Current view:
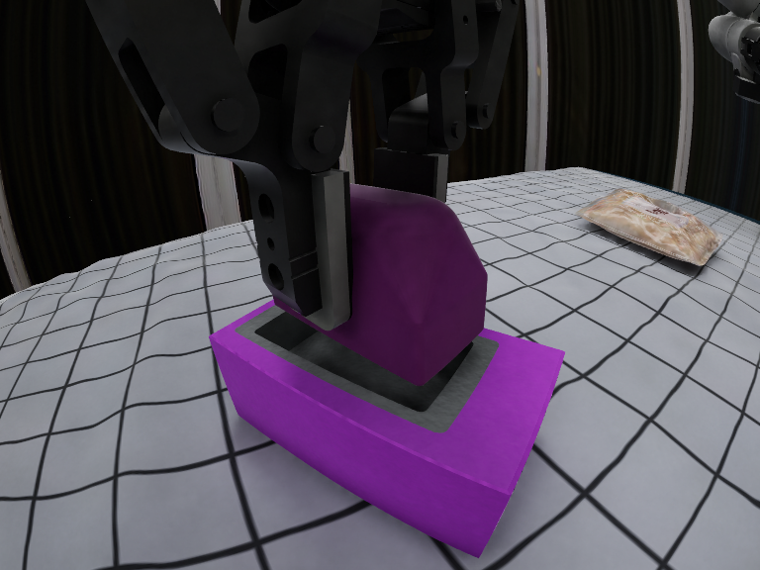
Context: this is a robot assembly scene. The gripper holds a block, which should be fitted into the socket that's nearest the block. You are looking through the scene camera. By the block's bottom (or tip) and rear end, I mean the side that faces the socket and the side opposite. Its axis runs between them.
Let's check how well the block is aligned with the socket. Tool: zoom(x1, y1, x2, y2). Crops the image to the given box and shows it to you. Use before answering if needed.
zoom(160, 140, 580, 560)
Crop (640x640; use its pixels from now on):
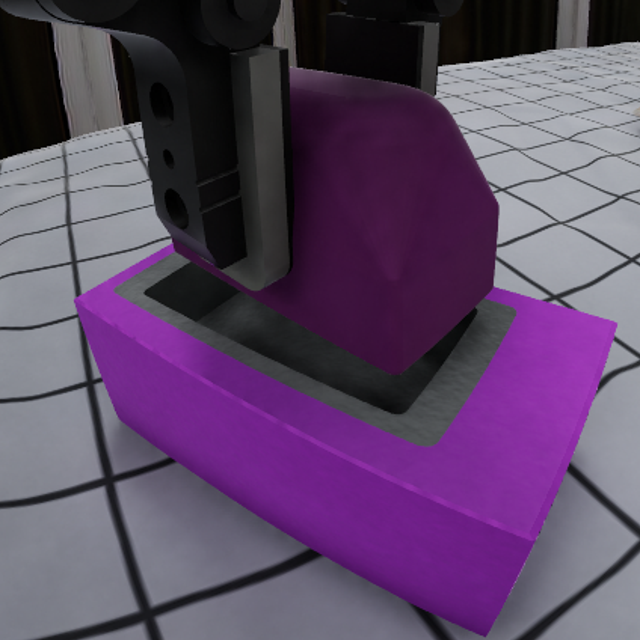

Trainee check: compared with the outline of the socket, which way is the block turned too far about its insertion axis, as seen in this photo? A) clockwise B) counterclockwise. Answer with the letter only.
A

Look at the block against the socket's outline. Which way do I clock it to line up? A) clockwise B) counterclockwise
B

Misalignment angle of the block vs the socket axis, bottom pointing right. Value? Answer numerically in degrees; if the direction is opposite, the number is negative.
0.3

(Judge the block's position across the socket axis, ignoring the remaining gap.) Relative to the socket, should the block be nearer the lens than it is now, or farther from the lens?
Nearer

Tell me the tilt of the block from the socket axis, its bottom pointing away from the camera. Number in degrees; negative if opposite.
-1.0

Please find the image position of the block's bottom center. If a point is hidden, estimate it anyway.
(319, 269)

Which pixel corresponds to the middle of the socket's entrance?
(301, 303)

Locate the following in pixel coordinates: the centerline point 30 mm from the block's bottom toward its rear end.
(309, 121)

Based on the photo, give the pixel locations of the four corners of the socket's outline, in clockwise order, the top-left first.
(140, 292), (241, 231), (483, 309), (401, 418)

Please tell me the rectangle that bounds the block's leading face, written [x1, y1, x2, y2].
[170, 204, 498, 379]

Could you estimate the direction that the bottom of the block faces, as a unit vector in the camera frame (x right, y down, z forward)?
[0.05, 0.90, 0.44]

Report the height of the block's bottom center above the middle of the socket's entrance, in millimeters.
6.8 mm

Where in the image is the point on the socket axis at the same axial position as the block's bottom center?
(298, 274)

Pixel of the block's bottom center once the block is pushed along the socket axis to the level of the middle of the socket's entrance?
(321, 297)
